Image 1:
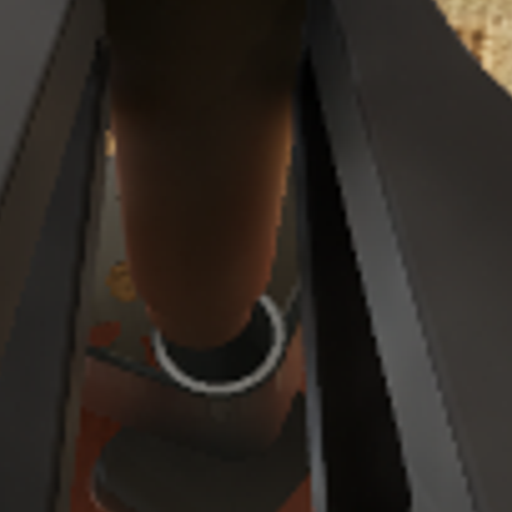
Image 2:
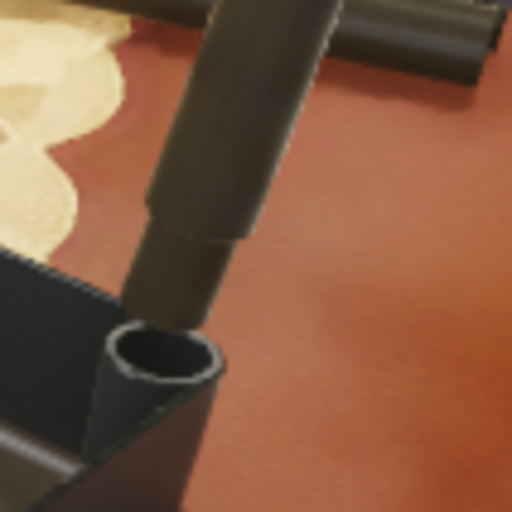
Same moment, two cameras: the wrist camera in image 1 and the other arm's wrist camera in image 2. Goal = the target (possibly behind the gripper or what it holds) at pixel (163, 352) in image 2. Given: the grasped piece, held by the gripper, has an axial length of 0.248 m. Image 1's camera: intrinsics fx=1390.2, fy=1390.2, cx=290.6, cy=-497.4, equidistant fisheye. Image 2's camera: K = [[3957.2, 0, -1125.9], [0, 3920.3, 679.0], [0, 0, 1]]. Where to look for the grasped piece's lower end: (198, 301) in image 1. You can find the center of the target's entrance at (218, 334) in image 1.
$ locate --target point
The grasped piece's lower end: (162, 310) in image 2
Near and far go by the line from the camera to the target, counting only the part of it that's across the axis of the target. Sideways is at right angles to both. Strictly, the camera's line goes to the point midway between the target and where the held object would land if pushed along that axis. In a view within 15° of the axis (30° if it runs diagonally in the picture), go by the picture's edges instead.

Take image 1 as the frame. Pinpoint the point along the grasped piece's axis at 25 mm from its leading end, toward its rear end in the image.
(199, 239)
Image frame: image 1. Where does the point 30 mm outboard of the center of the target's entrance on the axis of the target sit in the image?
(203, 244)
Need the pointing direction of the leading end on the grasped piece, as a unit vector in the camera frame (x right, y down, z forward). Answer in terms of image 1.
[-0.06, 0.76, 0.64]
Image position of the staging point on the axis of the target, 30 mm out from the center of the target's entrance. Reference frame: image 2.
(205, 186)
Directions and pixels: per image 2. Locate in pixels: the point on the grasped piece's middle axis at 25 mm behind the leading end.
(215, 169)
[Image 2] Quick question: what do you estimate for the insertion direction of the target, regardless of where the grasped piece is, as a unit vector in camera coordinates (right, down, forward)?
[0.00, 0.78, 0.62]
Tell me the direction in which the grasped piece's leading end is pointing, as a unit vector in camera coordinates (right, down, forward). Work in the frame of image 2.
[-0.12, 0.79, 0.60]
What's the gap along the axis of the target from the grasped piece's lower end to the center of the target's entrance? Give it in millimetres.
8.4 mm
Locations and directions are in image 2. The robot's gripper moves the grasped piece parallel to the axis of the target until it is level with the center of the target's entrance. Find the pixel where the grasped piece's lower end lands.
(150, 356)
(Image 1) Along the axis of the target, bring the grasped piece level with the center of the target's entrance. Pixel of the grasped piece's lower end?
(203, 324)
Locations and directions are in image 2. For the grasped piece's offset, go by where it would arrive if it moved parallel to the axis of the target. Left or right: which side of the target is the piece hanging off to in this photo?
left
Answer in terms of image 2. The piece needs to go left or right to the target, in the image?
Right
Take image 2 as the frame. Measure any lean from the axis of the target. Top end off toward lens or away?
away
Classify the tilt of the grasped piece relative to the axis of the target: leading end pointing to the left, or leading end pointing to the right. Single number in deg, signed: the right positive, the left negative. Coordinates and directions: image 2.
-5.7
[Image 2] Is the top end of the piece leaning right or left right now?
Right
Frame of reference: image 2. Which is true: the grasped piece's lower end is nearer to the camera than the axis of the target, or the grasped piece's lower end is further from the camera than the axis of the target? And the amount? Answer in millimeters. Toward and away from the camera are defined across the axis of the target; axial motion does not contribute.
2.0 mm nearer
